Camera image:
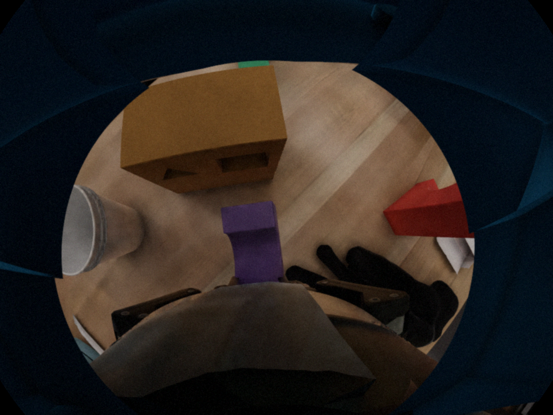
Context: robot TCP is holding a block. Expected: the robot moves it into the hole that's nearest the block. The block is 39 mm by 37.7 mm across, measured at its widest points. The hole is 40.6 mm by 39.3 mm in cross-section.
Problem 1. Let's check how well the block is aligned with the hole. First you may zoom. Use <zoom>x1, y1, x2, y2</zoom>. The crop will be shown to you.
<zoom>110, 80, 330, 300</zoom>
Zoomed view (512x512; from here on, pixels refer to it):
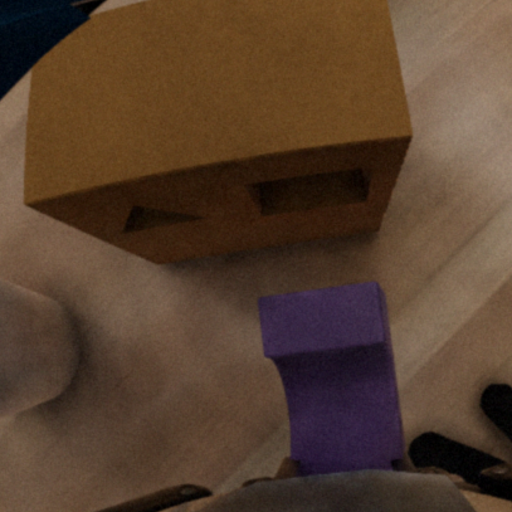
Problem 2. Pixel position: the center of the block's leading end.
[326, 293]
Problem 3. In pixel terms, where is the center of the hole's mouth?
[311, 193]
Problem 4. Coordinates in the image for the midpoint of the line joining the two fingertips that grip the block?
[346, 481]
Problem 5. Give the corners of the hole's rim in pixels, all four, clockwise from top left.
[243, 184], [373, 166], [366, 201], [262, 216]
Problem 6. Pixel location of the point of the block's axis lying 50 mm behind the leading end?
[346, 440]
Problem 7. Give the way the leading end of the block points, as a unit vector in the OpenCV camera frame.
[-0.13, -0.99, 0.08]
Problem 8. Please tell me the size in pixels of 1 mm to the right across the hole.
3.0
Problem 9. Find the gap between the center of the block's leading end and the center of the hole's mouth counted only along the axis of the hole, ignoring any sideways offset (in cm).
3.34 cm
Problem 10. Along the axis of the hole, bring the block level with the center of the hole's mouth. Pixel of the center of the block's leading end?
[313, 198]
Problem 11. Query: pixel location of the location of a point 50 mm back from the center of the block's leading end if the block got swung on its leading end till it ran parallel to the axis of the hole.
[349, 440]
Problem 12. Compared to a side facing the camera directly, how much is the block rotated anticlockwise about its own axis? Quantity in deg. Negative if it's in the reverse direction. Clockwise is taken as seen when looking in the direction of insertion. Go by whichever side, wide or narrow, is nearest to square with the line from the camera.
+9
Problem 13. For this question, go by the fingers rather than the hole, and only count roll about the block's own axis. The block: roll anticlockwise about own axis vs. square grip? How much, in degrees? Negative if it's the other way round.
+8
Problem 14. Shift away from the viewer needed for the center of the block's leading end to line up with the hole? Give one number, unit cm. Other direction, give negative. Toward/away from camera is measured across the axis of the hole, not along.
-0.59
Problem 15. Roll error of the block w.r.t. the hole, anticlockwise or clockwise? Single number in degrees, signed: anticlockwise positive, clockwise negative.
+8
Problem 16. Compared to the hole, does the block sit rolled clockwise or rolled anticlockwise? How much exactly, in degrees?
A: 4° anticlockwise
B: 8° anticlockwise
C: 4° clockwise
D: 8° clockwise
B
